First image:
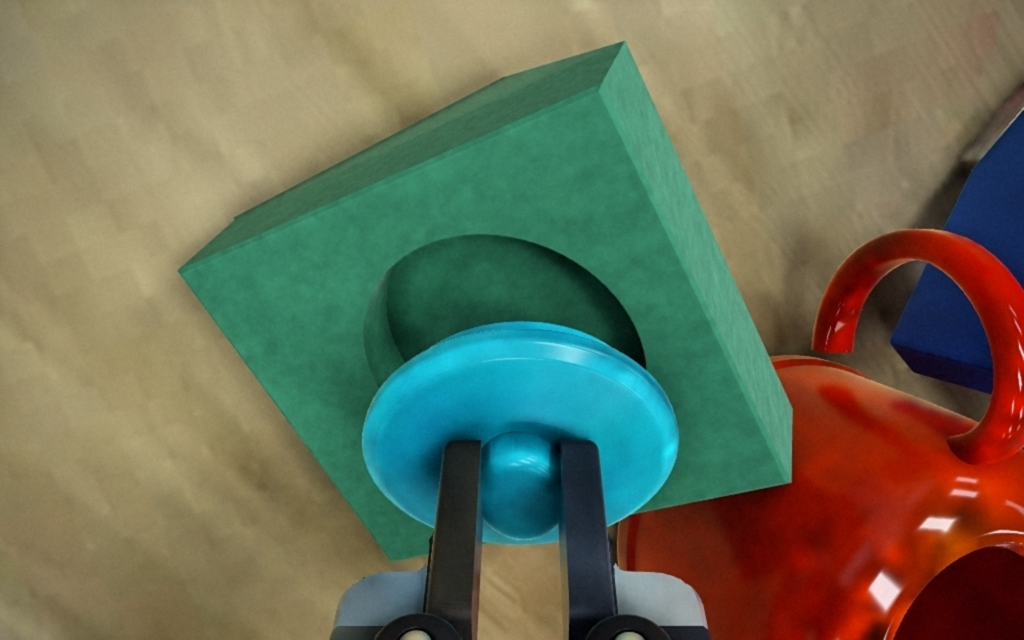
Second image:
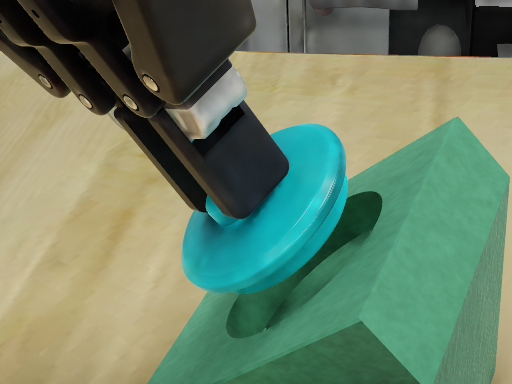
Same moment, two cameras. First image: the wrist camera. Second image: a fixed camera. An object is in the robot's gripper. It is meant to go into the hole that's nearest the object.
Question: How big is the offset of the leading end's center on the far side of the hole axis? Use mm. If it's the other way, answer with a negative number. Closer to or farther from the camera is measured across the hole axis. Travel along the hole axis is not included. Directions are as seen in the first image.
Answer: -2.9
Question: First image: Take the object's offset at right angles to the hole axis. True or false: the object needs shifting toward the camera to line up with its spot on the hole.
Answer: False
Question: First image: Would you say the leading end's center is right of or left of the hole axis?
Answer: Right
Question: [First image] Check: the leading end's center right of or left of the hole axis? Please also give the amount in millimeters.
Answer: Right, 7.3 mm
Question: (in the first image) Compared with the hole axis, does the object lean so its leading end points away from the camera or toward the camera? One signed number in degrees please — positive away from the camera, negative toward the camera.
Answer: -3
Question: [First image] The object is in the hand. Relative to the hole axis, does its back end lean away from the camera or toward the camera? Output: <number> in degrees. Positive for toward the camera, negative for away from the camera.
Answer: -3
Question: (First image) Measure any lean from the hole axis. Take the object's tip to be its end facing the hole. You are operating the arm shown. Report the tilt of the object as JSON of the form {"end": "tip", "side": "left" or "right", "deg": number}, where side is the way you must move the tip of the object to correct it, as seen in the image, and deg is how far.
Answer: {"end": "tip", "side": "right", "deg": 17}
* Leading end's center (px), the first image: (519, 412)
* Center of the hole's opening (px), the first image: (500, 363)
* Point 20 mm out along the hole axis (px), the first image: (471, 424)
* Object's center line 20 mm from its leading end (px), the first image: (519, 498)
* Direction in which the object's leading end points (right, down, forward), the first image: [0.00, -0.67, 0.75]
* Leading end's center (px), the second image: (280, 224)
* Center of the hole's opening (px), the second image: (302, 262)
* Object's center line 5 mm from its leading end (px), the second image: (268, 213)
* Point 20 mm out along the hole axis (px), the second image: (256, 213)
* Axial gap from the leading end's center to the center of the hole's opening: 14.7 mm
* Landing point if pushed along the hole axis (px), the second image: (314, 261)
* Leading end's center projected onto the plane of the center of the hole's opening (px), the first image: (537, 367)
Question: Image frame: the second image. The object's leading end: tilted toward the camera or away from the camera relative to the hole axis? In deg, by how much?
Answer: Away, 17 deg
